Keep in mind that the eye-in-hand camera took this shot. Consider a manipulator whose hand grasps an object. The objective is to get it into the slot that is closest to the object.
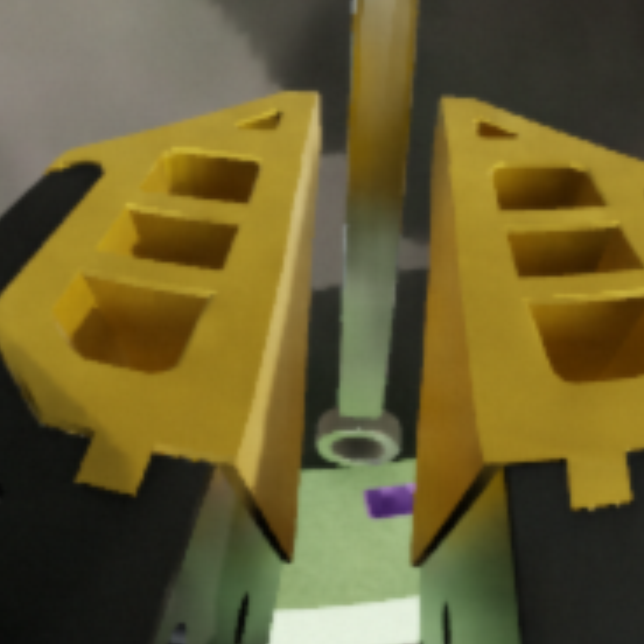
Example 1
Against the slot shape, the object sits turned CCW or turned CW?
CW
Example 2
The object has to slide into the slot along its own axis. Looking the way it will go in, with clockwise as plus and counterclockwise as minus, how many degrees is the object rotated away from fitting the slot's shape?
+12°
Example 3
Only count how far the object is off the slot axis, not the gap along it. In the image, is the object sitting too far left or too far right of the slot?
Left
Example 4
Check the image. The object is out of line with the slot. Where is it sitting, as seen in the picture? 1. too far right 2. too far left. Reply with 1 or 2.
2
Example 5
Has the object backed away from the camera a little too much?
Yes
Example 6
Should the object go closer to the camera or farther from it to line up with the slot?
Closer
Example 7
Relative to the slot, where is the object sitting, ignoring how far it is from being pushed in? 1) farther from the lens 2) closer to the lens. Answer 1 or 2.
1
